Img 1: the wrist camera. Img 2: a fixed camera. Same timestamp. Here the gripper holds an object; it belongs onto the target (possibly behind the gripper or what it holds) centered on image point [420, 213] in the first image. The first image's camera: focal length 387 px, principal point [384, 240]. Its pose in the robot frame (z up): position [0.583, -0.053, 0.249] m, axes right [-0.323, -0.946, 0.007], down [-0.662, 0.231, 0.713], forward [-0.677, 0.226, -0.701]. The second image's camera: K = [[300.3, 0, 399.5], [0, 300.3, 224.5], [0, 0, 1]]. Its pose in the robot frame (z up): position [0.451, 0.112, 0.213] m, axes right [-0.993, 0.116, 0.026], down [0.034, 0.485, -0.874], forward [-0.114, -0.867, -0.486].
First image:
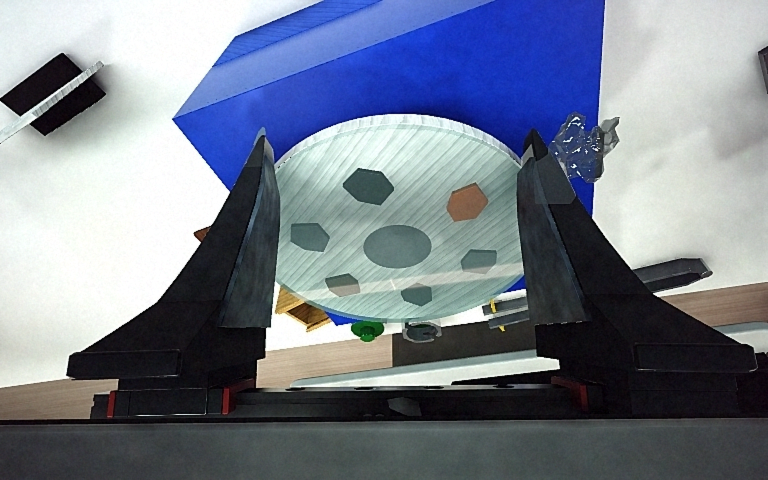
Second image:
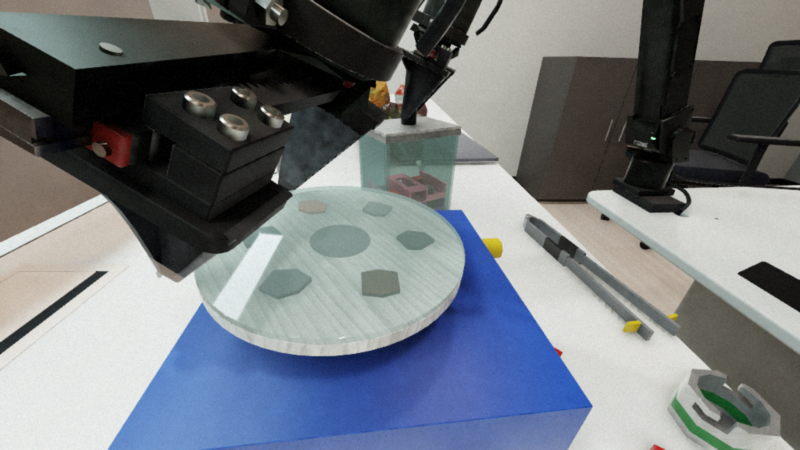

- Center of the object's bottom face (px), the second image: [340, 249]
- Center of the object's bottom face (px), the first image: [397, 237]
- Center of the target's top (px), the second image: [365, 276]
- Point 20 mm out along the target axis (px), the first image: [423, 241]
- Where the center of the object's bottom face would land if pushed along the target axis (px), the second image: [344, 288]
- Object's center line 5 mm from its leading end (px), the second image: [340, 241]

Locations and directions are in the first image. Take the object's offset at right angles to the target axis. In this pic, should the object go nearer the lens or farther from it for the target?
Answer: Farther
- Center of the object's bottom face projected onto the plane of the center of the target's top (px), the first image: [395, 200]
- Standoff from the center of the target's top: 26 mm
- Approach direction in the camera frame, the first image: [-0.01, -0.71, 0.70]
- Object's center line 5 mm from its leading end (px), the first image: [397, 246]
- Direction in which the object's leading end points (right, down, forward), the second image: [-0.08, 0.86, 0.50]
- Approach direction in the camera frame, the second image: [-0.03, 0.87, 0.49]
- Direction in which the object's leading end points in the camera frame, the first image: [0.00, -0.76, 0.66]

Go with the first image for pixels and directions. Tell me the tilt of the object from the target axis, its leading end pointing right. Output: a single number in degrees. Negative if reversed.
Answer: +1

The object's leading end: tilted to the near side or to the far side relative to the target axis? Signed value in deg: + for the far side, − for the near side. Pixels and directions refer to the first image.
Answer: -3

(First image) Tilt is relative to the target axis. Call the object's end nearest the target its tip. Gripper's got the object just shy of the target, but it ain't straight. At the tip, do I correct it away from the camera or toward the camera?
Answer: Away
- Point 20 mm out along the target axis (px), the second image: [364, 248]

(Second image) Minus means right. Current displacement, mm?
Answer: 12 mm
